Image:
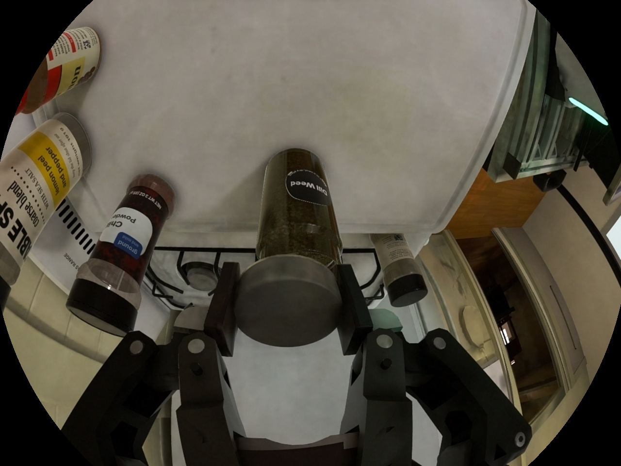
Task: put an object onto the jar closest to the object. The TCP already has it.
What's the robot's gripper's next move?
Tilt the object's rear end 18 degrees away from the viewer, pivoting on its leading end. Move the object 6.6 mm to the right. Then slide it straight on.
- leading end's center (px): [287, 295]
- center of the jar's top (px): [301, 275]
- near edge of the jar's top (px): [301, 249]
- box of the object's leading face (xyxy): [235, 253, 338, 326]
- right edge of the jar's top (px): [342, 273]
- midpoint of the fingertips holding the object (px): [286, 274]
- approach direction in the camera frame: [-0.08, -0.74, 0.66]
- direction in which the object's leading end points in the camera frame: [-0.10, -0.49, 0.86]
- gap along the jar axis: 10.1 mm
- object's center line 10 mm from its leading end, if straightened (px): [288, 316]
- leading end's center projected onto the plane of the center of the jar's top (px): [286, 276]
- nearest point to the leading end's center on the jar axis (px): [302, 295]
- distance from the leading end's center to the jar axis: 6.6 mm
